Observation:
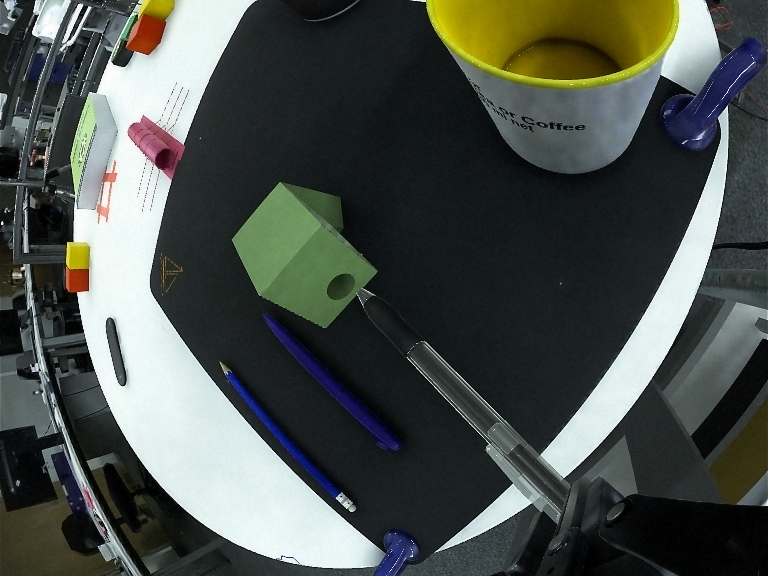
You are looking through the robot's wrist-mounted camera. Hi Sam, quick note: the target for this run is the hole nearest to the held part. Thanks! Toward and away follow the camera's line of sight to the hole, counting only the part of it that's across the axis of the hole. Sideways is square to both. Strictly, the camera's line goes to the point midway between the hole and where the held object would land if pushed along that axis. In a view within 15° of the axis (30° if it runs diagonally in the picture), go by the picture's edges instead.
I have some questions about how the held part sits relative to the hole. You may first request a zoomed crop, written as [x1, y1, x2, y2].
[290, 220, 420, 350]
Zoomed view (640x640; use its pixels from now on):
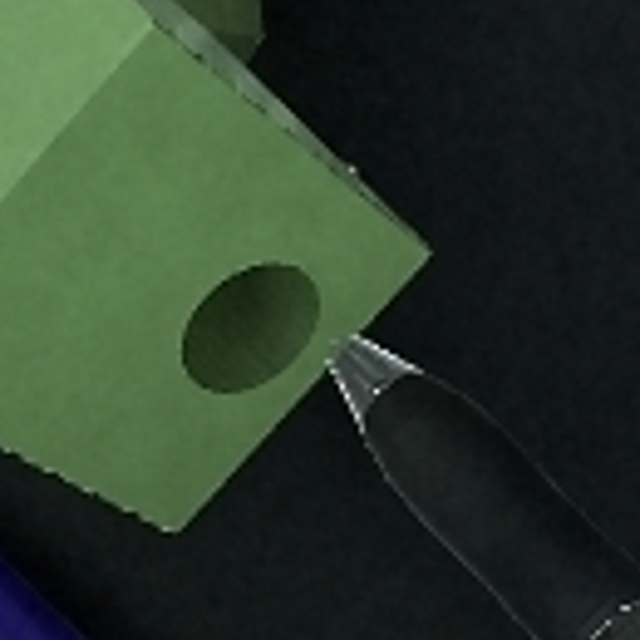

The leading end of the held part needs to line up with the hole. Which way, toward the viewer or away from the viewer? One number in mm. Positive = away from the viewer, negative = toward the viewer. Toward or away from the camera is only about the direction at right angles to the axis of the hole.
4.6

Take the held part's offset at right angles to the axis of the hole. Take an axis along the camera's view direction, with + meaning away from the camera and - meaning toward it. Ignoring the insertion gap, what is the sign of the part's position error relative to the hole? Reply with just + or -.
-

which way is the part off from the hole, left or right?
right

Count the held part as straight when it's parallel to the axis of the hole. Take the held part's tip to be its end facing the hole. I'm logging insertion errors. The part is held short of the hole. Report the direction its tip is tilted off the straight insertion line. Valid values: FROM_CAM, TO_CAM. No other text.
TO_CAM

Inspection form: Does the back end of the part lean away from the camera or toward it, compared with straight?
The back end leans 5° away from the camera.
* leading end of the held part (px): (341, 348)
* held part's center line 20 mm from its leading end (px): (471, 484)
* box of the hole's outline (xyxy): [181, 263, 319, 393]
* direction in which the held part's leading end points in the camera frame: [-0.60, -0.59, 0.55]
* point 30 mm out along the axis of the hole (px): (410, 517)
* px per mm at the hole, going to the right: 10.0
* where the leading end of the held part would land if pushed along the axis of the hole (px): (271, 269)
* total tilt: 5 degrees
